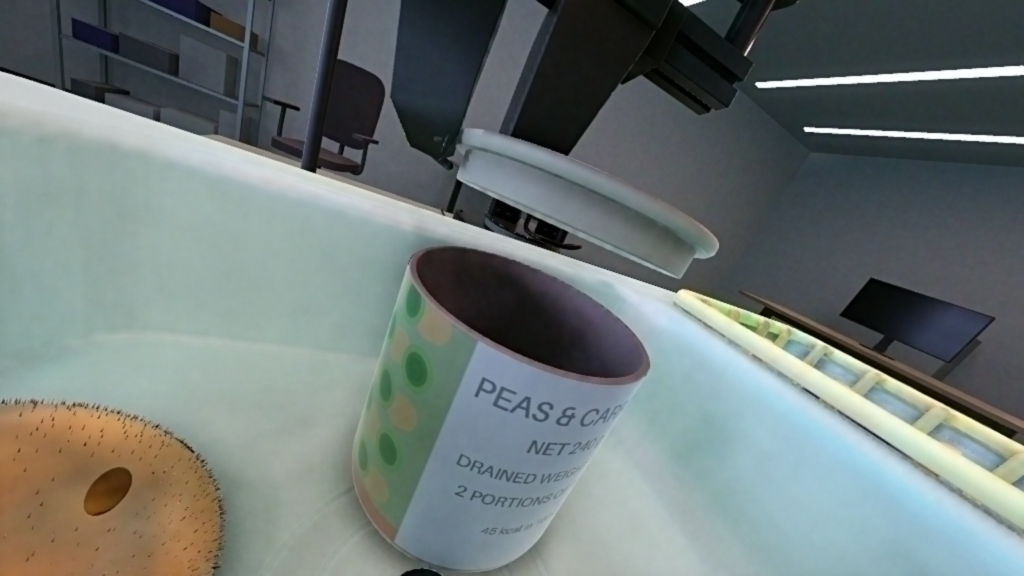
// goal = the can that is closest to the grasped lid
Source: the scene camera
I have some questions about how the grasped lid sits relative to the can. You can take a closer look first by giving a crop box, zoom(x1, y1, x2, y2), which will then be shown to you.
zoom(240, 0, 750, 510)
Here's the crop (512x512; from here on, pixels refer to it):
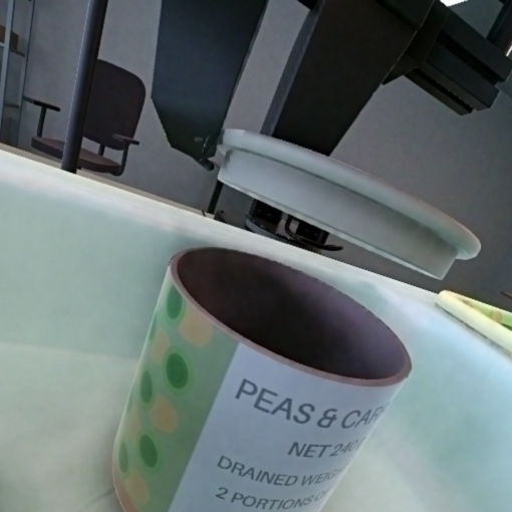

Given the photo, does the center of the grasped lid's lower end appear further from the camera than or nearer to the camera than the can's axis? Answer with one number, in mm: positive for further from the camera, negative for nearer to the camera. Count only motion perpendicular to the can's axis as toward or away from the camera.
+6

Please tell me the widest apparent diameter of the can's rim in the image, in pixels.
249

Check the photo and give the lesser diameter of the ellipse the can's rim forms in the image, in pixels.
83

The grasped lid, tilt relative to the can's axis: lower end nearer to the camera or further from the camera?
nearer

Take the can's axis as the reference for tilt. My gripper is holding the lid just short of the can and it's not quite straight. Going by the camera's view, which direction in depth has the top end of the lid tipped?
Away from the camera

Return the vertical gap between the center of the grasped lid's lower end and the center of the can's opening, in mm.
19

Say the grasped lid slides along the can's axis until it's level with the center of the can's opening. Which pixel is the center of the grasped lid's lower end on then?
(296, 292)

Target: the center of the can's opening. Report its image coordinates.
(294, 299)

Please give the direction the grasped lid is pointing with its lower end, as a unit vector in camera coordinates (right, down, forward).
[-0.40, 0.89, 0.22]

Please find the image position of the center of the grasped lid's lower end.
(326, 229)

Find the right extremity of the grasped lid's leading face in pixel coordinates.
(434, 277)

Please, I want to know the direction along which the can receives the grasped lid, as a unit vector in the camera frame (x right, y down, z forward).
[-0.38, 0.87, 0.32]
